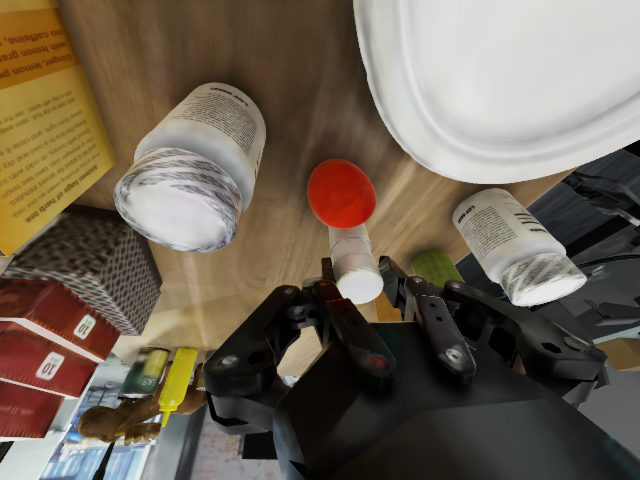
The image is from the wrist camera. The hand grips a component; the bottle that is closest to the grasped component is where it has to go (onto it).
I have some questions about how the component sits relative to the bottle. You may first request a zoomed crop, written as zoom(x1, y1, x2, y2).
zoom(300, 210, 400, 310)
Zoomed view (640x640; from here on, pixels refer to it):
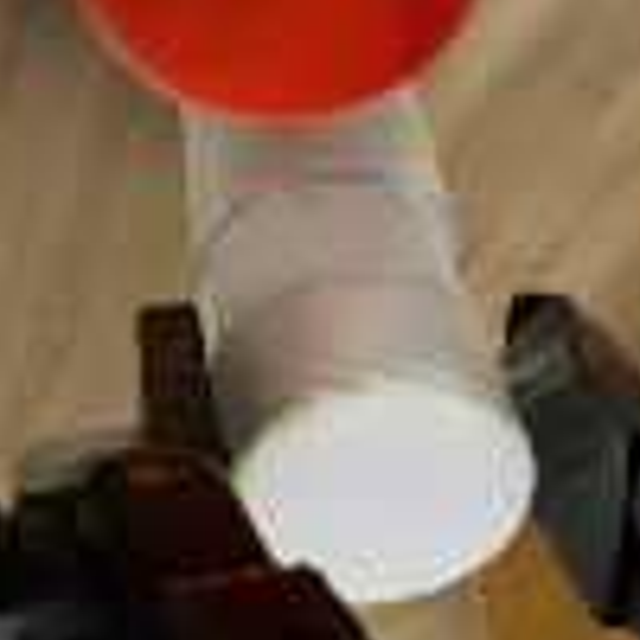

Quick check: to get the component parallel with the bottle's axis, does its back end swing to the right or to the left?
left

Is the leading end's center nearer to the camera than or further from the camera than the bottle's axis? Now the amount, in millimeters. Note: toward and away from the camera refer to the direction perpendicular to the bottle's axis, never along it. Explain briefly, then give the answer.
Leading end at (348, 376), bottle at (342, 344)
Gap along the axis ≈ 5.8 mm
Pushed straight on, it lands at (341, 335)
Its miss has a component of 9.1 px nearer to the camera
Scale that way ≈ 4.9 px/mm
Offset = 9.1 / 4.9 = 1.9 mm
So: 1.9 mm nearer

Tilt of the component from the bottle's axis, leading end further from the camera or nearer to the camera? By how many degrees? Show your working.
Leading end at (348, 376)
20 mm back along its center line: (383, 506)
If it were straight, that would be at (377, 533)
The difference has a component of 21.2 px nearer to the camera
At about 4.64 px/mm, that's 21.2 / 4.64 = 4.6 mm
Its back end leans asin(4.6 / 20) = 13° that way, so its leading end points further from the camera
So: 13 deg further

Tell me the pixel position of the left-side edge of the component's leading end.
(206, 404)

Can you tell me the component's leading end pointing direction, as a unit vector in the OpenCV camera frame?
[-0.05, -0.57, 0.82]

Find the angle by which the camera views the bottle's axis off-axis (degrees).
55
